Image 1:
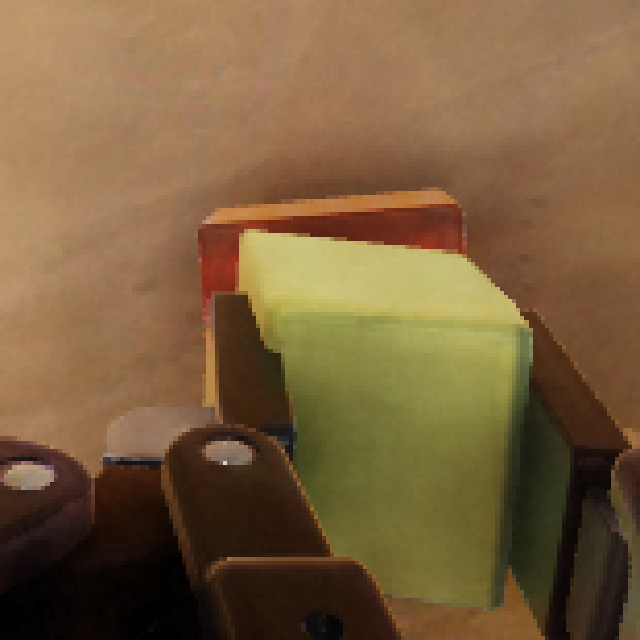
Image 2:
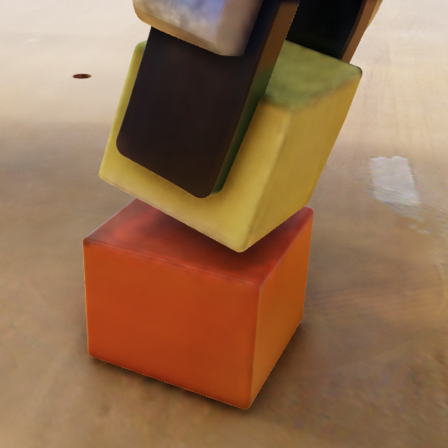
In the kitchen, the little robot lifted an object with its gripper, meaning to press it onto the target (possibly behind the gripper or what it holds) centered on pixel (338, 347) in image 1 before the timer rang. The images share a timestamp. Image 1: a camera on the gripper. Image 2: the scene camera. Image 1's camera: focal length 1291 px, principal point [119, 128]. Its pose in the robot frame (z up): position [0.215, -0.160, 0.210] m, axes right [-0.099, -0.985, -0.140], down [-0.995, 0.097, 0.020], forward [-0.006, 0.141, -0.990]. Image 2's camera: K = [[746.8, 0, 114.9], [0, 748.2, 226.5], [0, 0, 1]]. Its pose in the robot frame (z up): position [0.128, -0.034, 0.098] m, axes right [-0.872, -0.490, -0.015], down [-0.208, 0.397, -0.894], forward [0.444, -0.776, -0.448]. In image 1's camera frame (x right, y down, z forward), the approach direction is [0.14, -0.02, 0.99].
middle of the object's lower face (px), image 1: [344, 357]
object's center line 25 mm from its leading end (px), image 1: [356, 442]
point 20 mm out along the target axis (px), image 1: [343, 378]
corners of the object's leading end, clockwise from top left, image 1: [240, 228], [467, 242], [444, 484], [227, 466]
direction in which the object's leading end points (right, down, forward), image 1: [0.11, -0.21, 0.97]
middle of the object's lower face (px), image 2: [205, 192]
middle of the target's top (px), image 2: [202, 222]
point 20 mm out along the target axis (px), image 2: [206, 129]
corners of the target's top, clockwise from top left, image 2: [77, 239], [161, 174], [317, 205], [257, 285]
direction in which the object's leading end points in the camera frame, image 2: [-0.16, 0.84, 0.52]
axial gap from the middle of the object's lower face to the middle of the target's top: 6 mm
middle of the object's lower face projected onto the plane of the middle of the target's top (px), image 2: [204, 221]
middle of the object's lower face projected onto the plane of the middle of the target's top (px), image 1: [342, 348]
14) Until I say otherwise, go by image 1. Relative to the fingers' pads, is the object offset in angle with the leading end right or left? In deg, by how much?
right, 6 degrees
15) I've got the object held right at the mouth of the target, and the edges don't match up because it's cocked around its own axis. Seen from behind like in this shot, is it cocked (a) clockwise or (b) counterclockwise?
a
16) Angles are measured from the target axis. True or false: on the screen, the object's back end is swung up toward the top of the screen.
False
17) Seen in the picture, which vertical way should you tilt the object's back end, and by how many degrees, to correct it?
Up, 11°
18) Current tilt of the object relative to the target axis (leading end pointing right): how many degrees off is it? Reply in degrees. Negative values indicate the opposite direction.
-2
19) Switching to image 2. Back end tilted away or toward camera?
toward
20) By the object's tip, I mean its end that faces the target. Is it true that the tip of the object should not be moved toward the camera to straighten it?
No
